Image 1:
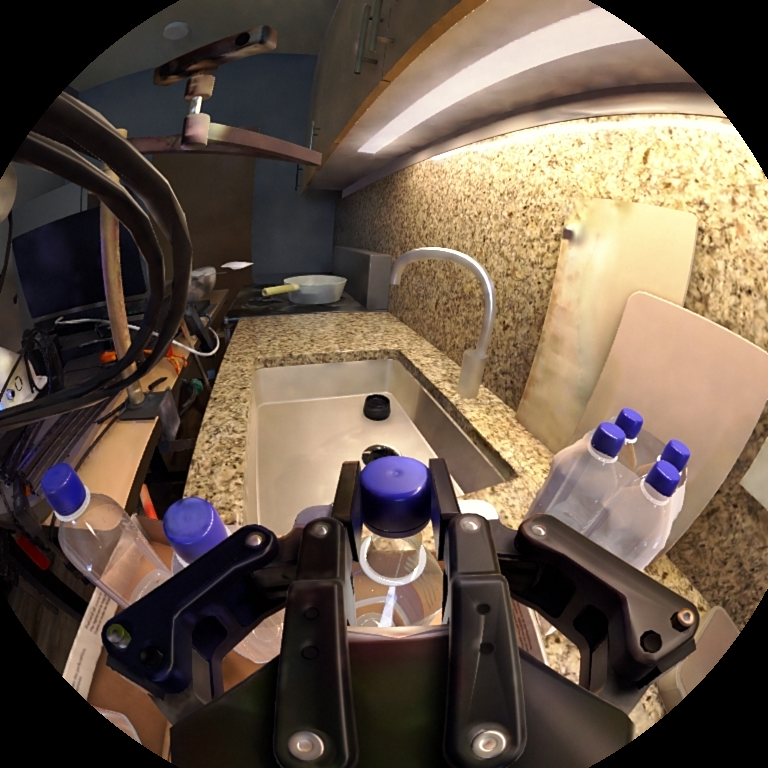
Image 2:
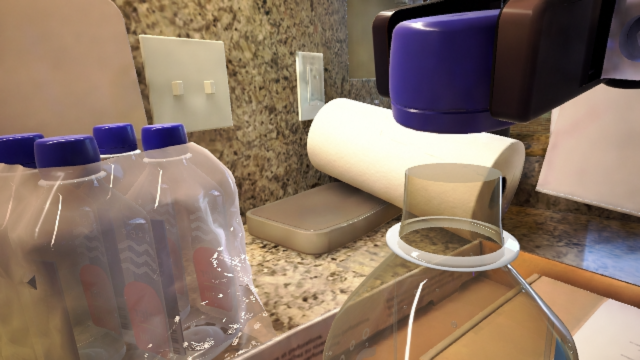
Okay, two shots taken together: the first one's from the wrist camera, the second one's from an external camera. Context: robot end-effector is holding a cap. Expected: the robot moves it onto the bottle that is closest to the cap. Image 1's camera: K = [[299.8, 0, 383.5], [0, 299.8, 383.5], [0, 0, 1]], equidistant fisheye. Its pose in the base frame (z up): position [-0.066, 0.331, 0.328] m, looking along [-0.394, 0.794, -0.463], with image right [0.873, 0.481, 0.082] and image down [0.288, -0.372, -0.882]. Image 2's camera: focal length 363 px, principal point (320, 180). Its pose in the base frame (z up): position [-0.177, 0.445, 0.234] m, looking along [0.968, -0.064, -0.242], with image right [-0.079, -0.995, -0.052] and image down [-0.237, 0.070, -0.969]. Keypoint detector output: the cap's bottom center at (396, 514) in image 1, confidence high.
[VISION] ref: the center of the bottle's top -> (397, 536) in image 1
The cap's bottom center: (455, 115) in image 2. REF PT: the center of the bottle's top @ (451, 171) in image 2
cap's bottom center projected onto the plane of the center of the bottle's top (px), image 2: (453, 173)

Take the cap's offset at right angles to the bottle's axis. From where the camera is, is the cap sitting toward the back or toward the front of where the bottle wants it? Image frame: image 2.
front

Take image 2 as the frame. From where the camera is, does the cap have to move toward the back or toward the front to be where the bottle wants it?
back
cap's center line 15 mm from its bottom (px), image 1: (395, 487)
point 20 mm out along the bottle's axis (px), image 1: (402, 509)
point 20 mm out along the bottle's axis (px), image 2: (454, 90)
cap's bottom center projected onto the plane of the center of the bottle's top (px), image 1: (392, 533)

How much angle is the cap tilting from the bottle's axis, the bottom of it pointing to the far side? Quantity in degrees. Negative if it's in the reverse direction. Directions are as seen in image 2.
11

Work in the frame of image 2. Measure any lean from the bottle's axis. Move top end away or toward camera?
away
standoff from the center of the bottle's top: 0.0144 m
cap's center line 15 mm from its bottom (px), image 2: (458, 48)

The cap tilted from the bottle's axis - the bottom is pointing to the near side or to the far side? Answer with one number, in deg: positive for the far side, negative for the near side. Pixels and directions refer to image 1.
-8

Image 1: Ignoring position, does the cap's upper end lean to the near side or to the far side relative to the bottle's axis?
far side
